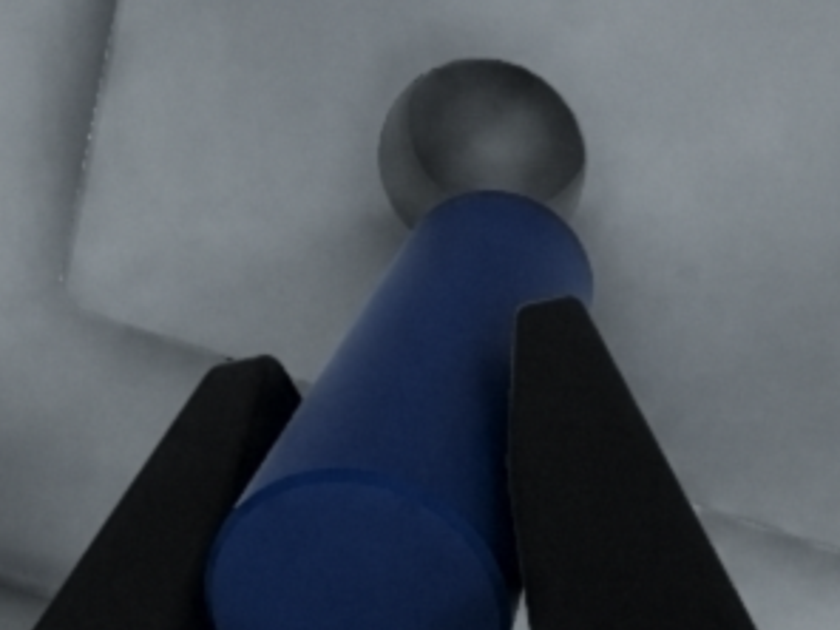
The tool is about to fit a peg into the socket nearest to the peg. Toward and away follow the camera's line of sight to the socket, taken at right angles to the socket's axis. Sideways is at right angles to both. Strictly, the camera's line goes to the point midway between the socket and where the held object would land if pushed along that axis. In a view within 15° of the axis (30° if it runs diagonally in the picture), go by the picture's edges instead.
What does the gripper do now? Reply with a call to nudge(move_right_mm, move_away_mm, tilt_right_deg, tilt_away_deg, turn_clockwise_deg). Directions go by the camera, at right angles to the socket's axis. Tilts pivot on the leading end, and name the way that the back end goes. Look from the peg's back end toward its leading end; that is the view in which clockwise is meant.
nudge(-4.8, -8.2, 1, -1, 0)
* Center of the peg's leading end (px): x=495, y=282
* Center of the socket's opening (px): x=481, y=161
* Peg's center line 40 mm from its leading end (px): x=396, y=522
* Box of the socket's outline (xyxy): [379, 59, 585, 259]
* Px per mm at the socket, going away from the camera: 11.8
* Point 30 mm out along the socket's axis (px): x=421, y=284
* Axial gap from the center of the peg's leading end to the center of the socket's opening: 3 mm
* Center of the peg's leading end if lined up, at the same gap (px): x=476, y=170
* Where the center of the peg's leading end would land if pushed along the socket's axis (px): x=499, y=272
